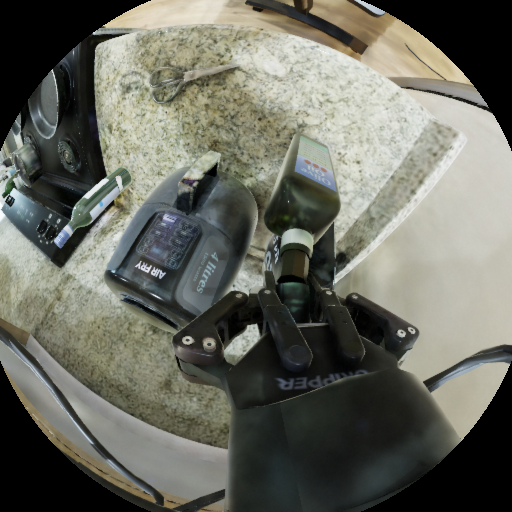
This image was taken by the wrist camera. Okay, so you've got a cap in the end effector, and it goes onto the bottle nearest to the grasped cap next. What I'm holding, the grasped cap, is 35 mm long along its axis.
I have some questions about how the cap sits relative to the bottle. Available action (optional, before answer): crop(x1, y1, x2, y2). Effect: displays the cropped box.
crop(240, 250, 340, 350)
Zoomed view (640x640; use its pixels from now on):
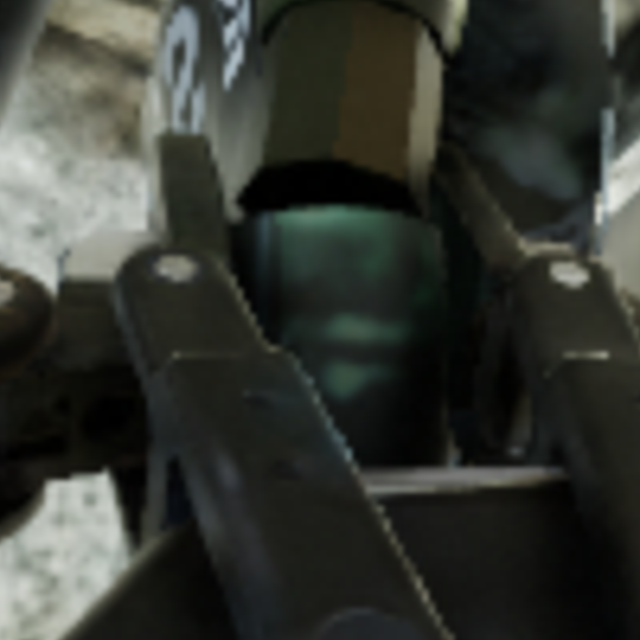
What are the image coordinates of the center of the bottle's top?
(330, 212)
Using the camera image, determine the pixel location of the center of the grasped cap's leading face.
(322, 244)
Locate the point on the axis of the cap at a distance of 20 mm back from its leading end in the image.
(325, 399)
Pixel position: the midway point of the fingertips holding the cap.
(300, 200)
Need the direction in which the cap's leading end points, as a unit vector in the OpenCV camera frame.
[0.04, -0.90, 0.44]
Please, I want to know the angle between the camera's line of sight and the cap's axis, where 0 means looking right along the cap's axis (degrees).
74°
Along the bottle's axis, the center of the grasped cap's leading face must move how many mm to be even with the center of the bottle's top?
4.8 mm
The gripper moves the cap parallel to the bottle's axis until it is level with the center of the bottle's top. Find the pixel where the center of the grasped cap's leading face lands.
(327, 212)
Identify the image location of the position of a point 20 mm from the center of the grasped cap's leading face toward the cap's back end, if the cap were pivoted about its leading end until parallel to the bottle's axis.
(298, 386)
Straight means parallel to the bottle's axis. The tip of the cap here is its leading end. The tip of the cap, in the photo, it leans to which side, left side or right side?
left
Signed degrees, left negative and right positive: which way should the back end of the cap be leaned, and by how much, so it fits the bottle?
-10°
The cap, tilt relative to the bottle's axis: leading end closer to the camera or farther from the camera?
Closer
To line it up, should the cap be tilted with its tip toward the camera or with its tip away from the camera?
Tilt it 14° with its tip away from the camera.
